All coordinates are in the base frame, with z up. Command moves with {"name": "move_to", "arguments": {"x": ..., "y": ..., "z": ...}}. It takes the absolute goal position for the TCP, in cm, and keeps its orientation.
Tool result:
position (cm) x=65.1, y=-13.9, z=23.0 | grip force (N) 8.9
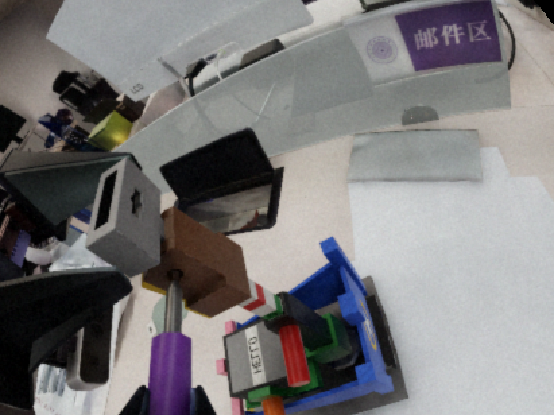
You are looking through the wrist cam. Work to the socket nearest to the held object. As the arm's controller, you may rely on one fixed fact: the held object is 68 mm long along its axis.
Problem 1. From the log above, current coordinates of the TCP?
x=65.1, y=-13.9, z=23.0
